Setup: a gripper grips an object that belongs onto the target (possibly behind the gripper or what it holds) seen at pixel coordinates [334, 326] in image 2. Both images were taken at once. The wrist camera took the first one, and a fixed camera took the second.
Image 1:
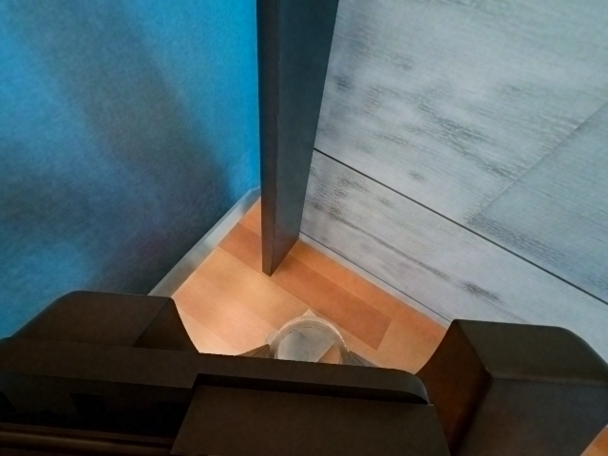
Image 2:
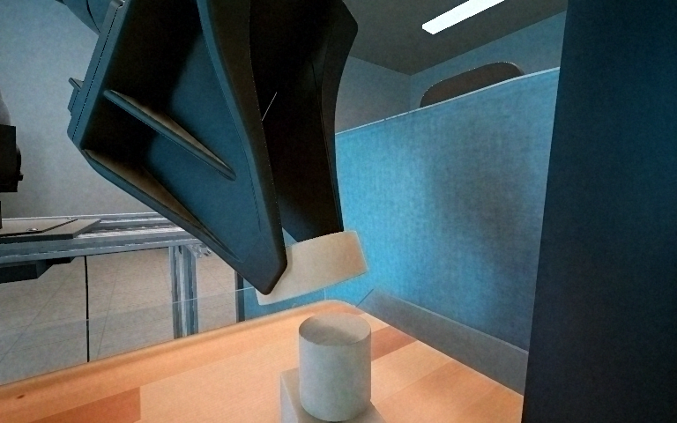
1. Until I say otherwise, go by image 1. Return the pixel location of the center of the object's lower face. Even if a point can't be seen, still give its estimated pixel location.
[308, 354]
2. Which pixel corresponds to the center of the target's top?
[286, 352]
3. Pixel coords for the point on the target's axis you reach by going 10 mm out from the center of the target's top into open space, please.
[286, 350]
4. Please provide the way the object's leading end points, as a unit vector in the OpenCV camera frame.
[0.03, 0.14, 0.99]
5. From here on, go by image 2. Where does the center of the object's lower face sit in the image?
[315, 287]
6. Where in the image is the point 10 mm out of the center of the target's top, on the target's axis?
[334, 302]
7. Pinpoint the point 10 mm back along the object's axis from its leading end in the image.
[307, 260]
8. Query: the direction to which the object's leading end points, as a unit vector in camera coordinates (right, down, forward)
[0.29, 0.94, -0.17]
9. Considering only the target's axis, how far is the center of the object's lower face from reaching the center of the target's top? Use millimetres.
19.4 mm
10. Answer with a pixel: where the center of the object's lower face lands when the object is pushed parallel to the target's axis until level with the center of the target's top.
[316, 338]
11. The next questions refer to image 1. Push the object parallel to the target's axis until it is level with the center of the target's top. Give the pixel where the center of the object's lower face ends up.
[305, 357]
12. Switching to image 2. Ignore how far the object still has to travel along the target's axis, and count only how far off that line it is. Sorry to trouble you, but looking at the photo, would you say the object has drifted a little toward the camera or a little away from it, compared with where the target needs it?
toward
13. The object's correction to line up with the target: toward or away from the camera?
Away
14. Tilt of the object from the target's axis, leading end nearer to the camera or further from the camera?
nearer
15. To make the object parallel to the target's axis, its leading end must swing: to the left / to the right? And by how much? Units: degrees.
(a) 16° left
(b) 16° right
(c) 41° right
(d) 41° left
a
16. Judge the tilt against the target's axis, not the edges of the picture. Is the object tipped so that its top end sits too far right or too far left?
left
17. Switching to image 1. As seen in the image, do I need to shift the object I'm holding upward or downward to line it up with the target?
upward
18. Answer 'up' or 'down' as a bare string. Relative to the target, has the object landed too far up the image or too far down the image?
down
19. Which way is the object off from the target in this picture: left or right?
right
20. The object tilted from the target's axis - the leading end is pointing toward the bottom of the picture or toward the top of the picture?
up
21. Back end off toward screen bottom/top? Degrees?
Toward screen bottom, 20°
